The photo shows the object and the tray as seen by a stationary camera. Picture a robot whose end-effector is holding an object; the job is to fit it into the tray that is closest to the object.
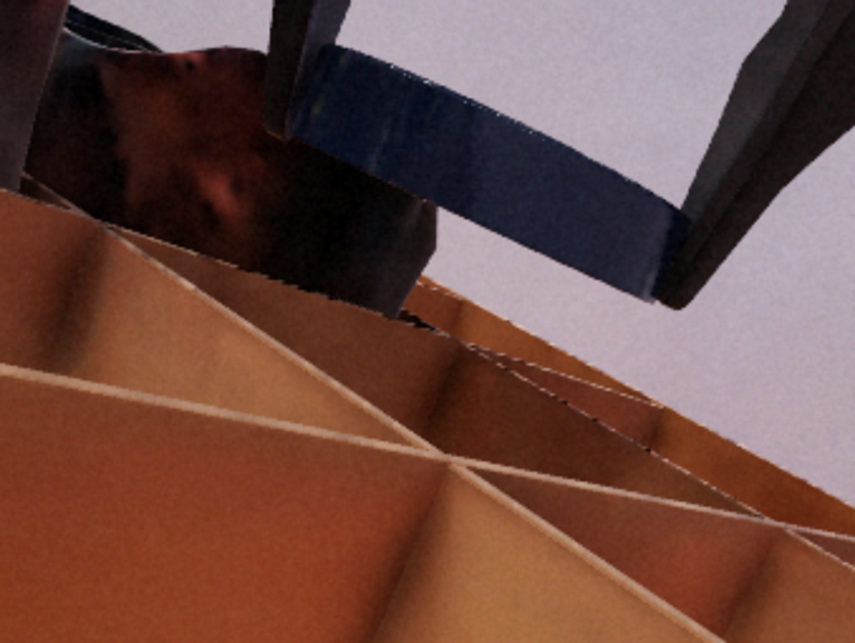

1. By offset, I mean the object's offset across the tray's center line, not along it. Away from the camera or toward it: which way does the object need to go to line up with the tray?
toward
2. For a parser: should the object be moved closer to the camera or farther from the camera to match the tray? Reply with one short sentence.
It should be moved closer to the camera.
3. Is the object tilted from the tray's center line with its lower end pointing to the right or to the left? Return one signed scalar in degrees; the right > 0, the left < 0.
0
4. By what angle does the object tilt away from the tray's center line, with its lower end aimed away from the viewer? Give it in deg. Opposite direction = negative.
0
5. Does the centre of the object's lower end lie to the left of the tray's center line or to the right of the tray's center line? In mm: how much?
7.0 mm left
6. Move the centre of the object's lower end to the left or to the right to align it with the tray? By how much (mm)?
7.0 mm right
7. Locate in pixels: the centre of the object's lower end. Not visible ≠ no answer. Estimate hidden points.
[477, 222]
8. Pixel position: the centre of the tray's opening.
[458, 380]
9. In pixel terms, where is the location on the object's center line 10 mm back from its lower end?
[501, 161]
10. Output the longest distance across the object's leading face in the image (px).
401
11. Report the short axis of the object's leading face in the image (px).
4
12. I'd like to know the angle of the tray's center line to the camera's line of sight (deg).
82
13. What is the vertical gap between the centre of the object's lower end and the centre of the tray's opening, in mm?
22.7
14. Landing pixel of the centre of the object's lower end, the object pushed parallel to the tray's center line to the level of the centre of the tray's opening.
[423, 352]
